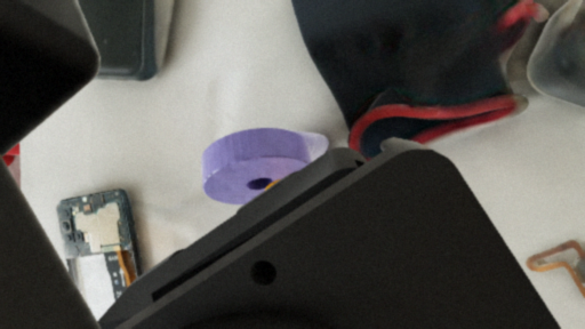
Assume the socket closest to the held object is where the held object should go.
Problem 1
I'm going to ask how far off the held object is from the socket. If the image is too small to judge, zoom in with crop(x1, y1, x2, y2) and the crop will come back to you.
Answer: crop(200, 130, 320, 250)
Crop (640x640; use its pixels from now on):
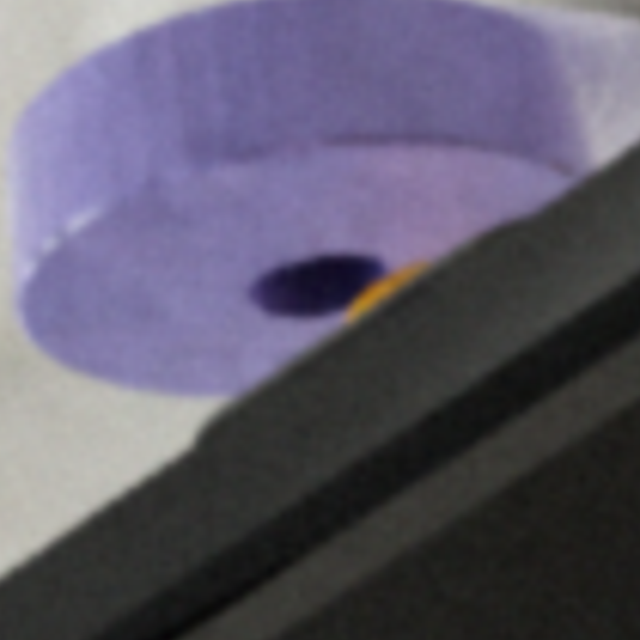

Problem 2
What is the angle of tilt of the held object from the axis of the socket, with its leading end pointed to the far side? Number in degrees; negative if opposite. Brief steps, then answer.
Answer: If it were straight, the held object would be seen about 67° from end-on
It's seen about 67° from end-on
Its tail end leans 67 - 67 = 0°
=> 0

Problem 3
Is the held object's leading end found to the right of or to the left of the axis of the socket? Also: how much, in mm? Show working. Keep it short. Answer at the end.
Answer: Leading end at (398, 289), socket at (322, 287)
Gap along the axis ≈ 3.0 mm
Pushed straight in, it lands at (393, 260)
Its miss has a component of 74.6 px right
Scale that way ≈ 10.95 px/mm
Offset = 74.6 / 10.95 = 6.8 mm
=> Right, 6.8 mm

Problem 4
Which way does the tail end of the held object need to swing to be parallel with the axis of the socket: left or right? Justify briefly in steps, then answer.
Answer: Leading end at (398, 289)
10 mm back along its center line: (445, 383)
If it were straight, that would be at (415, 393)
The difference has a component of 31.3 px right
At about 11.39 px/mm, that's 31.3 / 11.39 = 2.7 mm
Its tail end leans asin(2.7 / 10) = 16° that way, so its leading end points left
=> Left

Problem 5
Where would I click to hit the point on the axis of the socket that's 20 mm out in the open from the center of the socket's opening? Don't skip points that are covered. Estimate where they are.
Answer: (352, 494)

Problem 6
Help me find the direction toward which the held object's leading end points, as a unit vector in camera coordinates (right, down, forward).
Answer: [-0.44, -0.80, 0.41]

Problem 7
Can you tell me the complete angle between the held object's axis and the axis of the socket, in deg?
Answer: 16°
